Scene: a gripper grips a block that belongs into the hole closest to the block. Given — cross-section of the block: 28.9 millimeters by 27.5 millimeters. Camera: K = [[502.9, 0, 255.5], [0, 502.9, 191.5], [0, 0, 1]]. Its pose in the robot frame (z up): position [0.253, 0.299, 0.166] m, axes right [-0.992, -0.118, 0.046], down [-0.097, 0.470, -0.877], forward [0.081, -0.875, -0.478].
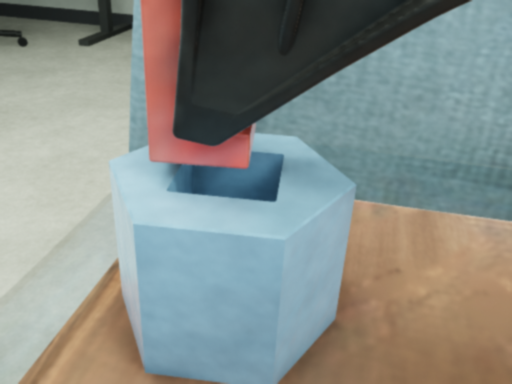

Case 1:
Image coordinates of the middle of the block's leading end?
(206, 145)
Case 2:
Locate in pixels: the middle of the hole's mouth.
(230, 171)
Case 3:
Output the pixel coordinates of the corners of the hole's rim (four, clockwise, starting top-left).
(192, 145), (284, 154), (276, 202), (165, 191)
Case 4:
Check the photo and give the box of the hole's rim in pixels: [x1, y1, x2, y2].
[165, 145, 284, 202]
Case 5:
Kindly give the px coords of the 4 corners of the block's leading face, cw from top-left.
(171, 124), (255, 131), (248, 170), (148, 162)
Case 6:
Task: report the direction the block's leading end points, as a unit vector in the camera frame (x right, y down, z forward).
[-0.05, 0.88, 0.48]
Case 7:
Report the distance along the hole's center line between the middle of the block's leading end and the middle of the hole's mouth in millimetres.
5.8 mm
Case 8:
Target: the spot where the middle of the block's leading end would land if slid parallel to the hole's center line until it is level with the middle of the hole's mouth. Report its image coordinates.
(206, 163)
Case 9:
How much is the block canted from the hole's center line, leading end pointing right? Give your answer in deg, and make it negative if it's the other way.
0
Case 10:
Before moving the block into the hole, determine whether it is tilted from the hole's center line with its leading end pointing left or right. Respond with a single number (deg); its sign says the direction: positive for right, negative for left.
0
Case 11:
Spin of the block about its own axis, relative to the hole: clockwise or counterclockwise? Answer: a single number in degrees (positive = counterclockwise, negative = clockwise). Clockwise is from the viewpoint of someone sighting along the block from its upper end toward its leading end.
3
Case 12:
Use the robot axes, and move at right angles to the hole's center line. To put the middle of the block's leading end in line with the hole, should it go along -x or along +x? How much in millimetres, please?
7.9 mm -x
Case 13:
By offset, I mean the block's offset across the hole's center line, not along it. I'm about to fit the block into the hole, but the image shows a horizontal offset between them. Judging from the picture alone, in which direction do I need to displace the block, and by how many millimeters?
Right, 7.1 mm.
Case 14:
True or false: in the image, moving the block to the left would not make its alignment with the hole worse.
False
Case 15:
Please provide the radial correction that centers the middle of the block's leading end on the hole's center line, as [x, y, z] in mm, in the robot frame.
[-7.9, 3.9, 0.0]
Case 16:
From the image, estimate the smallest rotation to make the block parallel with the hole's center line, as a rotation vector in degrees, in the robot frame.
[0, 0, 0]
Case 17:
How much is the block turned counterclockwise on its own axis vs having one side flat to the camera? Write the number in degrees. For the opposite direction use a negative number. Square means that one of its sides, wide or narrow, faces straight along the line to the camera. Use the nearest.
-9
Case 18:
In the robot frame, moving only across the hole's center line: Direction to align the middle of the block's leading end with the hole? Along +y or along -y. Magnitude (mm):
3.9 mm +y
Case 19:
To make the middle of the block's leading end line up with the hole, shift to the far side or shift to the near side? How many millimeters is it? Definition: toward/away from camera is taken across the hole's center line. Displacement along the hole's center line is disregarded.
5.3 mm to the near side
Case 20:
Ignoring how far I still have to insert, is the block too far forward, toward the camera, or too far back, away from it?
It's too far back.
